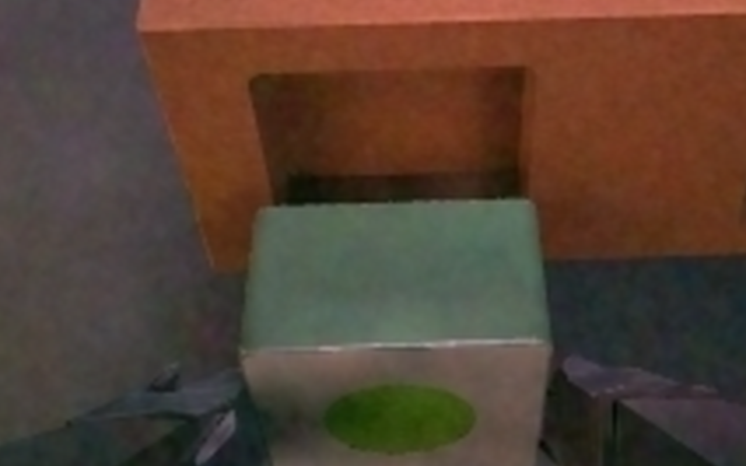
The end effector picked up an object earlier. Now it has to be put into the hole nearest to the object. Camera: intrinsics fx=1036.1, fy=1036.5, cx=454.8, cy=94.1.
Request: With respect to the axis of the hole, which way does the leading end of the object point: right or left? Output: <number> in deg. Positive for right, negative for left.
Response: 0

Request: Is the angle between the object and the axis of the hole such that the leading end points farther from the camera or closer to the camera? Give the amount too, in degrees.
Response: Farther, 1 degree

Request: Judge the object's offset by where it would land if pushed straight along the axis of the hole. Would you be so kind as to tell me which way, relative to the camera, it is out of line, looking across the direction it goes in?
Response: Away from the camera

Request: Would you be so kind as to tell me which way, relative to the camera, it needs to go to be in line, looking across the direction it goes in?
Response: Toward the camera

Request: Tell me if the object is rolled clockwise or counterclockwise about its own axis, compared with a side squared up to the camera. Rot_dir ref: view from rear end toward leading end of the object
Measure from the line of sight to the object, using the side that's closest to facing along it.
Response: Counterclockwise
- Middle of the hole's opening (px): [398, 161]
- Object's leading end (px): [400, 279]
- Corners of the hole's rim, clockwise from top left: [245, 74], [538, 65], [524, 234], [282, 242]
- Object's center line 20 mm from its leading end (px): [401, 409]
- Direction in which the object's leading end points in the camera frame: [-0.04, -0.73, 0.68]
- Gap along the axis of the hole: 13.0 mm
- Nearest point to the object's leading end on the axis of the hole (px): [399, 236]
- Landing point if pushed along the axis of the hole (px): [400, 206]
